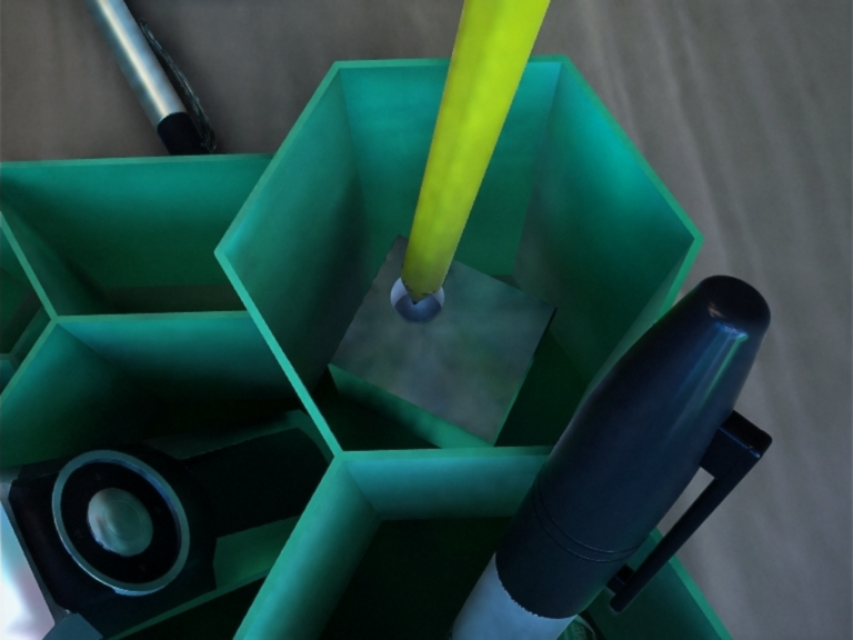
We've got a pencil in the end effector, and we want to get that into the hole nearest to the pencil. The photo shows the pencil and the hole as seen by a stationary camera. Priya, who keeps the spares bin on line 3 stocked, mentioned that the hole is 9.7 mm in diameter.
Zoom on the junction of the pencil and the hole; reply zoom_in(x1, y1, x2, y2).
zoom_in(340, 230, 460, 350)
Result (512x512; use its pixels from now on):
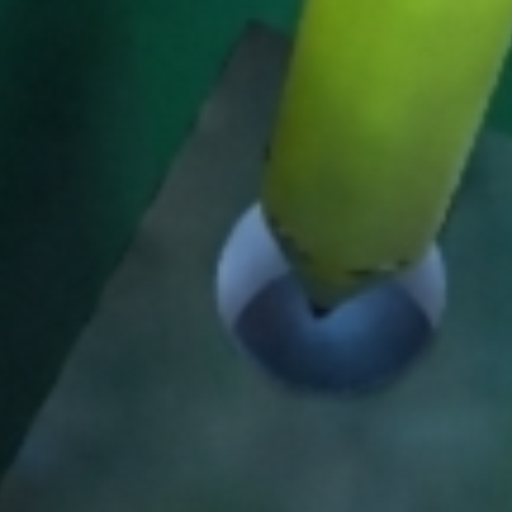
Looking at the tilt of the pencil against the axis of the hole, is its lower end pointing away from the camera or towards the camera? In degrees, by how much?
1° away
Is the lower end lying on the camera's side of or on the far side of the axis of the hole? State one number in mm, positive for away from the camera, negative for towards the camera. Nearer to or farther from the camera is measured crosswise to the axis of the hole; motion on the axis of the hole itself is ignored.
-1.6
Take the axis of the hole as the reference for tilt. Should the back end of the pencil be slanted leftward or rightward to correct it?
It should be slanted leftward.
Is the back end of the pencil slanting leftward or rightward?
It slants rightward.
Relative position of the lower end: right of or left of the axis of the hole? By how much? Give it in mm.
0.5 mm left
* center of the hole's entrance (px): (330, 285)
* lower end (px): (319, 312)
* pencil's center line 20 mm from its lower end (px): (365, 159)
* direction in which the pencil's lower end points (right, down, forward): [-0.10, 0.27, 0.96]
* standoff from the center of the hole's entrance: 1.2 mm
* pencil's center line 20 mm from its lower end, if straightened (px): (314, 150)
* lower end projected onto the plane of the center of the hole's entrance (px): (319, 321)
